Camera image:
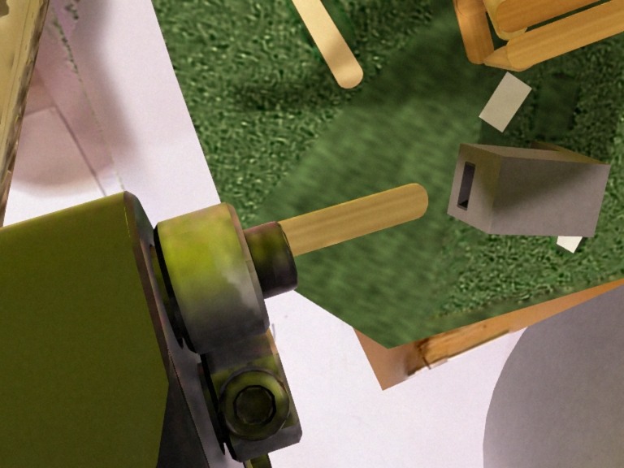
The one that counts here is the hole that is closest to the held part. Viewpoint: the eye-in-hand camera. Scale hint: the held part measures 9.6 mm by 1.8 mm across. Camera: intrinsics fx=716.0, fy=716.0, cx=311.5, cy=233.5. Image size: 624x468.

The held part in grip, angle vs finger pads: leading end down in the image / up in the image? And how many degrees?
5° down
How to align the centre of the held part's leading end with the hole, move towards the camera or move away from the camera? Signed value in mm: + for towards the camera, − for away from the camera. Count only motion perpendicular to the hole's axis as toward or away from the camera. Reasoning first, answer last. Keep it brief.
Leading end at (426, 197), hole at (466, 186)
Gap along the axis ≈ 25.1 mm
Pushed straight in, it lands at (502, 201)
Its miss has a component of 37.5 px towards the camera
Scale that way ≈ 2.06 px/mm
Offset = 37.5 / 2.06 = 18.2 mm
Final answer: -18.2
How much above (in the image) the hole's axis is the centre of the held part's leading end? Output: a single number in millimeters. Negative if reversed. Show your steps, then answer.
Leading end at (426, 197), hole at (466, 186)
Gap along the axis ≈ 25.1 mm
Pushed straight in, it lands at (502, 201)
Its miss has a component of 13.1 px down in the image
Scale that way ≈ 3.4 px/mm
Offset = 13.1 / 3.4 = 3.9 mm
Final answer: -3.9
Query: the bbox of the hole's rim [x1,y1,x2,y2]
[457, 163, 474, 208]
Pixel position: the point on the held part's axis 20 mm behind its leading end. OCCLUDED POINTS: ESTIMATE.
(361, 216)
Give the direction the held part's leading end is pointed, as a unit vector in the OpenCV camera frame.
[0.90, -0.27, 0.33]
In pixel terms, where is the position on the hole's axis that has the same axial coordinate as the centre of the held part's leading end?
(394, 181)
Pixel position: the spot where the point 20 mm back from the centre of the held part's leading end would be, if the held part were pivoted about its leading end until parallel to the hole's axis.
(360, 193)
